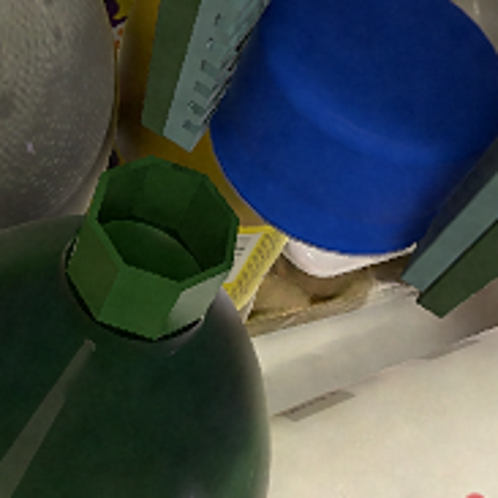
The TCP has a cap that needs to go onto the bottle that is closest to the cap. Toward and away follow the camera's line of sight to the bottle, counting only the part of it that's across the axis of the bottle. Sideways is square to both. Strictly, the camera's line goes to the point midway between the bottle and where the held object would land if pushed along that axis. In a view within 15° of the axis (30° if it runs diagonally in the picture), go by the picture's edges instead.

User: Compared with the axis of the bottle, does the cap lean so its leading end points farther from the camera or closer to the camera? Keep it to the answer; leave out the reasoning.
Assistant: farther
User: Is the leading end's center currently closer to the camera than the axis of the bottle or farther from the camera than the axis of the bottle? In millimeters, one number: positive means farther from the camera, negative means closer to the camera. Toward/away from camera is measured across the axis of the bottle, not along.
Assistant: -4.5
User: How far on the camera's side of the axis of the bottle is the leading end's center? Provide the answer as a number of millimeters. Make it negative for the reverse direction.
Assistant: 4.5
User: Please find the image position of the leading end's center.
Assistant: (330, 145)
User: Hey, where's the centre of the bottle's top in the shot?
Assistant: (165, 219)
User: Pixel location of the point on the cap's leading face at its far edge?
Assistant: (367, 69)
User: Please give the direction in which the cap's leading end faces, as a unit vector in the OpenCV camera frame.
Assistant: [-0.22, 0.63, 0.74]
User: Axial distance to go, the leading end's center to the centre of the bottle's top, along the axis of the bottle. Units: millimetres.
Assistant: 34.4 mm
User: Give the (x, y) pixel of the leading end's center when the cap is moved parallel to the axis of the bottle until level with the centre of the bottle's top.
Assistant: (239, 289)
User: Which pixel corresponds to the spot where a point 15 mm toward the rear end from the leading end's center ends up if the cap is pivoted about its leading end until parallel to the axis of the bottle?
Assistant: (383, 63)
